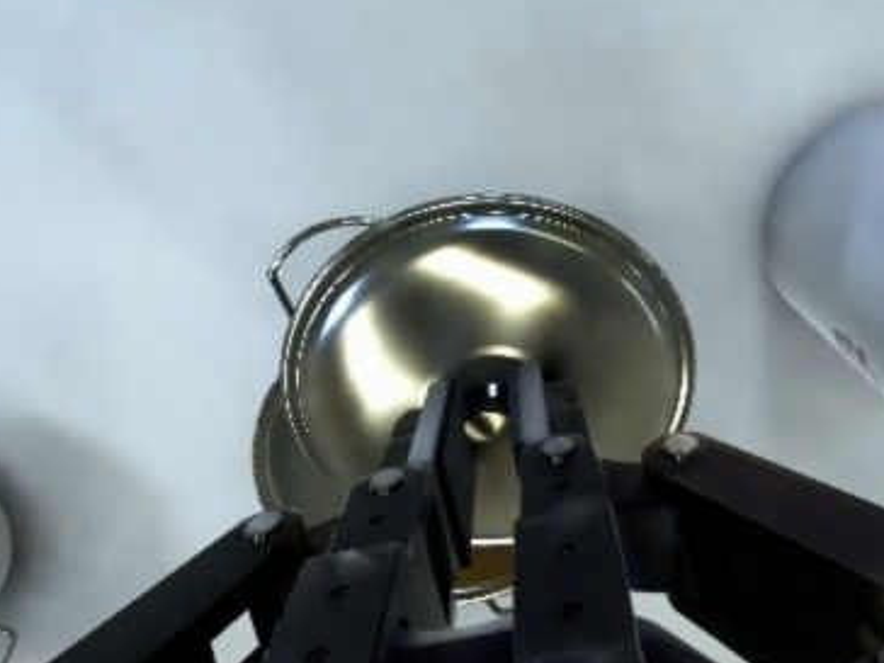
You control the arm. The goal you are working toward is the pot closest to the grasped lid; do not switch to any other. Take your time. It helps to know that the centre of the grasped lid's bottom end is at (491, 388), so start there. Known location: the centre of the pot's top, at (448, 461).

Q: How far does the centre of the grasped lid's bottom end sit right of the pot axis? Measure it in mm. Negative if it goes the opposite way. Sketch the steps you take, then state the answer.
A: Leading end at (491, 388), pot at (448, 461)
Gap along the axis ≈ 5.3 mm
Pushed straight on, it lands at (490, 375)
Its miss has a component of 46.8 px right
Scale that way ≈ 4.08 px/mm
Offset = 46.8 / 4.08 = 11.5 mm
Final answer: +11.5

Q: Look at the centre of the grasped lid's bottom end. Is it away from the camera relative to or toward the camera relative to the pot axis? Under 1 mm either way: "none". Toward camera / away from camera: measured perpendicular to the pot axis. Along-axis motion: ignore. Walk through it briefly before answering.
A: Leading end at (491, 388), pot at (448, 461)
Gap along the axis ≈ 5.3 mm
Pushed straight on, it lands at (490, 375)
Its miss has a component of 81.4 px toward the camera
Scale that way ≈ 3.45 px/mm
Offset = 81.4 / 3.45 = 23.6 mm
Final answer: toward

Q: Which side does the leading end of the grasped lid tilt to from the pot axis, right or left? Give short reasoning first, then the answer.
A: Leading end at (491, 388)
10 mm back along its center line: (492, 414)
If it were straight, that would be at (494, 413)
The difference has a component of 2.4 px left
At about 4.53 px/mm, that's 2.4 / 4.53 = 0.5 mm
Its back end leans asin(0.5 / 10) = 3° that way, so its leading end points right
Final answer: right

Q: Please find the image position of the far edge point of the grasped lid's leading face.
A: (499, 546)

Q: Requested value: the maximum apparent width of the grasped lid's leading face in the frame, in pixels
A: 415 px

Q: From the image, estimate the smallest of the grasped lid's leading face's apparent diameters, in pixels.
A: 352 px

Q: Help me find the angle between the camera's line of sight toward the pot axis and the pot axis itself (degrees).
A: 38 degrees

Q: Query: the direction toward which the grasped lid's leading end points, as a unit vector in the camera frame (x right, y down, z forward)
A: [-0.06, -0.34, 0.94]

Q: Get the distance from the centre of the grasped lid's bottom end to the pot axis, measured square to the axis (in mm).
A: 26.2 mm
